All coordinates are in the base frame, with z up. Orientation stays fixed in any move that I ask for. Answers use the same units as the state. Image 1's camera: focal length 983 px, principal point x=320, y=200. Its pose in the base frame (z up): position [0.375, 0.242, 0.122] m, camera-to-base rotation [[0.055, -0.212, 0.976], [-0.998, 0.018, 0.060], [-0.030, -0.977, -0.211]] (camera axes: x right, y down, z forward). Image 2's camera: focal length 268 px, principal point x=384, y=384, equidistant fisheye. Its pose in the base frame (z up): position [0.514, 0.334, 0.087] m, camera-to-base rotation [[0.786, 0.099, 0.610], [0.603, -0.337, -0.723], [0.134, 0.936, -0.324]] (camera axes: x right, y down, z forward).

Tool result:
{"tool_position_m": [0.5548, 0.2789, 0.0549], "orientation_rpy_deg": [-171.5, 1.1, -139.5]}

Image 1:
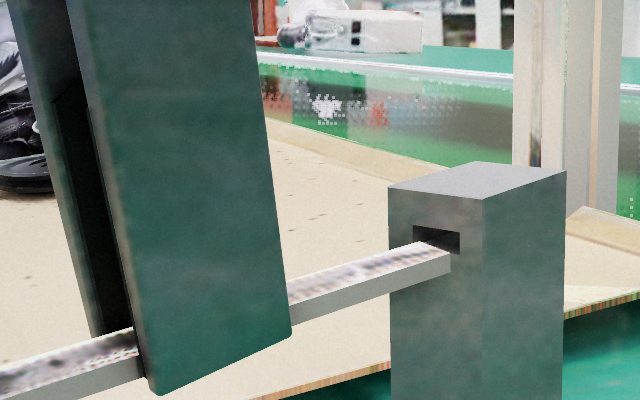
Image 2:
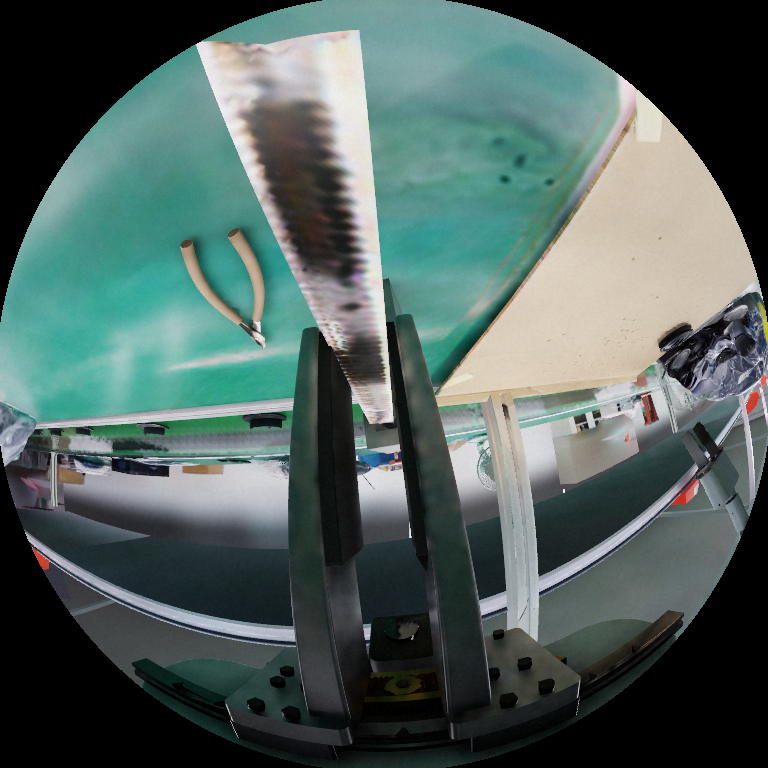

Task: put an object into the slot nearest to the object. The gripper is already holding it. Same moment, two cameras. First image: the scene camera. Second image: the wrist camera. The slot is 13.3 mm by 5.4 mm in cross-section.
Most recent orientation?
[-171.5, 1.1, -139.5]
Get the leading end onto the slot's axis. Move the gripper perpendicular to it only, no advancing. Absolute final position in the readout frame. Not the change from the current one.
[0.5561, 0.2807, 0.0579]
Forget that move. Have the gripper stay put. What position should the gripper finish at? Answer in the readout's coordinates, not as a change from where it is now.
[0.5548, 0.2789, 0.0549]
